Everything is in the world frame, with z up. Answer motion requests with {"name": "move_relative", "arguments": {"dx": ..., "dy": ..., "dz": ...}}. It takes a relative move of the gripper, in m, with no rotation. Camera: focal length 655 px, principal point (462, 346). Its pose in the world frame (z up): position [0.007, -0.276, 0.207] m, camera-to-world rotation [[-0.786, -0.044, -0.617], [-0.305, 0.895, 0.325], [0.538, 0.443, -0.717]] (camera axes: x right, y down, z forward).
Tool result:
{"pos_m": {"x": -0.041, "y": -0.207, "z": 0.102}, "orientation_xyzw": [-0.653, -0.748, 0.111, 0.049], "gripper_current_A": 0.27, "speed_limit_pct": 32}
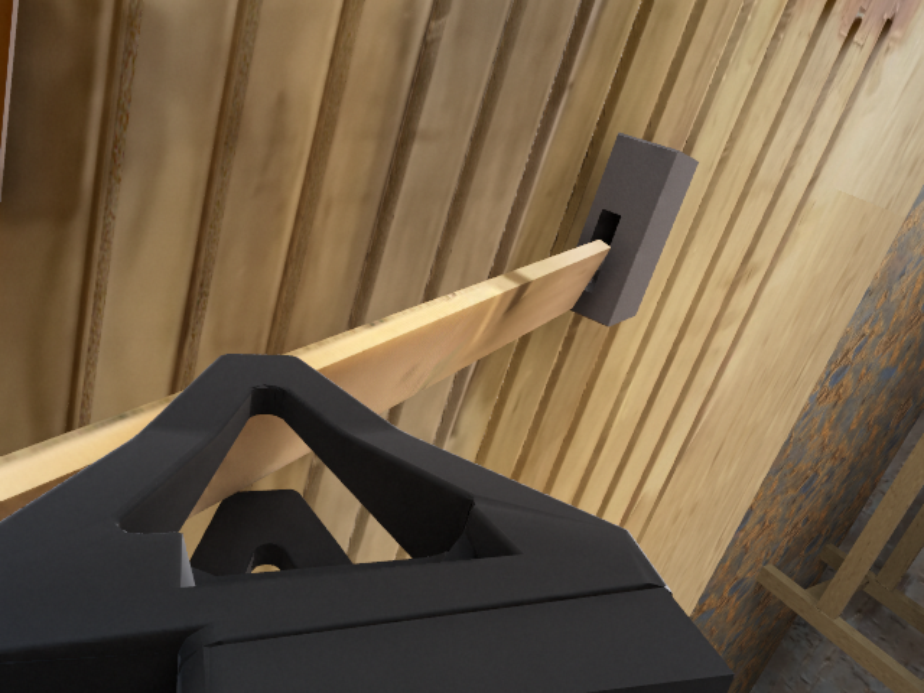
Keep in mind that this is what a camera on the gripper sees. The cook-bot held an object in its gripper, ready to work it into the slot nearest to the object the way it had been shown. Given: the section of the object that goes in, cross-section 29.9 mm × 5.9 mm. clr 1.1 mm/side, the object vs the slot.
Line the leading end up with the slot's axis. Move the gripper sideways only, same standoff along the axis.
{"name": "move_relative", "arguments": {"dx": 0.000, "dy": -0.010, "dz": 0.000}}
